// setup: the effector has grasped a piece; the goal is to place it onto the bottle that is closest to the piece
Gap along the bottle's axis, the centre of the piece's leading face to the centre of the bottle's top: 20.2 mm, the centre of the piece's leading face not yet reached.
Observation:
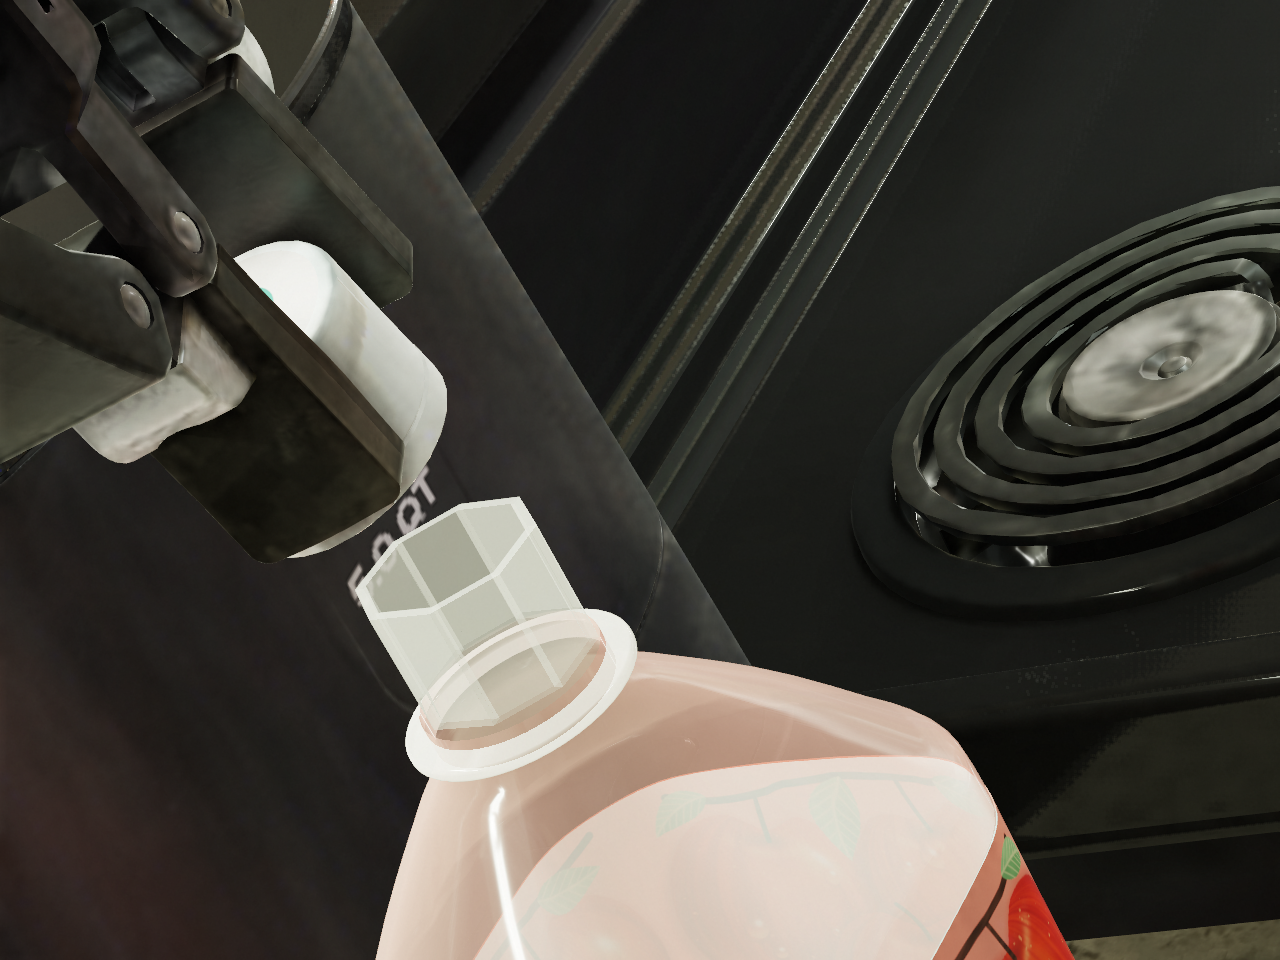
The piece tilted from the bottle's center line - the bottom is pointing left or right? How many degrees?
Right, 11°

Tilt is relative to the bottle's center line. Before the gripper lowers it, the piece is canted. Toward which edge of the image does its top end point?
Left

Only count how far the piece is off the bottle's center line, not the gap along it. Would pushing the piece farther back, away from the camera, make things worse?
No

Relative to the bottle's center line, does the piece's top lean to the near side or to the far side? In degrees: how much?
Near side, 10°

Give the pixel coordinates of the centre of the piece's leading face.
(344, 456)

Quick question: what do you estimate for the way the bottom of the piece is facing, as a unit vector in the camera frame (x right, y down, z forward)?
[0.54, 0.61, 0.58]

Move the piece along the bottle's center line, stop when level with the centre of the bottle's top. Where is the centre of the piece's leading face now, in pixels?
(421, 587)

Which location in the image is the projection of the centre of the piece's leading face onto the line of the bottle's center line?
(370, 425)
